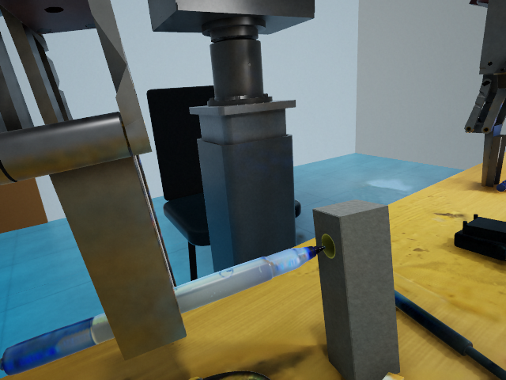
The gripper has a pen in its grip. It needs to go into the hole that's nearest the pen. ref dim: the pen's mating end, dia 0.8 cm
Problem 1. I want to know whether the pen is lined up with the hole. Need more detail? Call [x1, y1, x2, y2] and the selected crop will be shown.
[250, 190, 350, 290]
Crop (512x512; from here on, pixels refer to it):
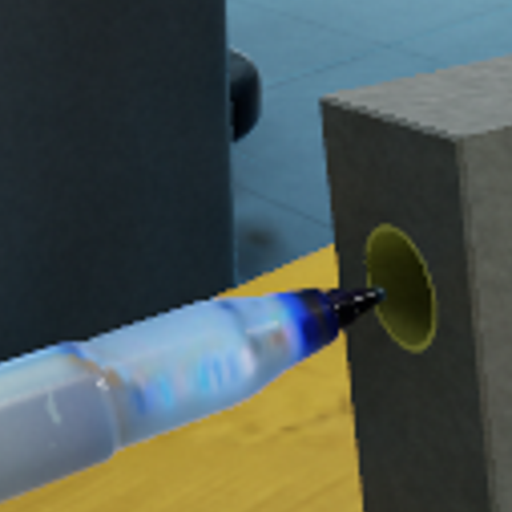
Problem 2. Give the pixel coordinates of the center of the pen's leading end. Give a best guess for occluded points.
[384, 292]
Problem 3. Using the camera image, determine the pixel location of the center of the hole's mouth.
[399, 287]
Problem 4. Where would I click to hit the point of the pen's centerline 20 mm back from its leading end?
[178, 367]
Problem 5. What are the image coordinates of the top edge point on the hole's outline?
[382, 230]
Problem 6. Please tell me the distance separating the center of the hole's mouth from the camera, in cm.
14.4 cm
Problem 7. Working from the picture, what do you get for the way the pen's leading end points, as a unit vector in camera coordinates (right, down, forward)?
[0.93, -0.26, 0.27]
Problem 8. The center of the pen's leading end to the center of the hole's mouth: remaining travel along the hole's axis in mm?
2 mm
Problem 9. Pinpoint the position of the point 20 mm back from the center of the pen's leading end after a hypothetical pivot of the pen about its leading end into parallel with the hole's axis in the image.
[177, 347]
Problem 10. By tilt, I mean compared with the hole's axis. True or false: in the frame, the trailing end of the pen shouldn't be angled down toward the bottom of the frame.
True
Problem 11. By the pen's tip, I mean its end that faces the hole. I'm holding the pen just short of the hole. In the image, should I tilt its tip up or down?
Down
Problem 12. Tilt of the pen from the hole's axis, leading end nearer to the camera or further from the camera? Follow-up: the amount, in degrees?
Nearer, 3°
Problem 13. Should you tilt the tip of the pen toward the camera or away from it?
away
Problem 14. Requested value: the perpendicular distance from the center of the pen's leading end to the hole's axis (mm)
0 mm
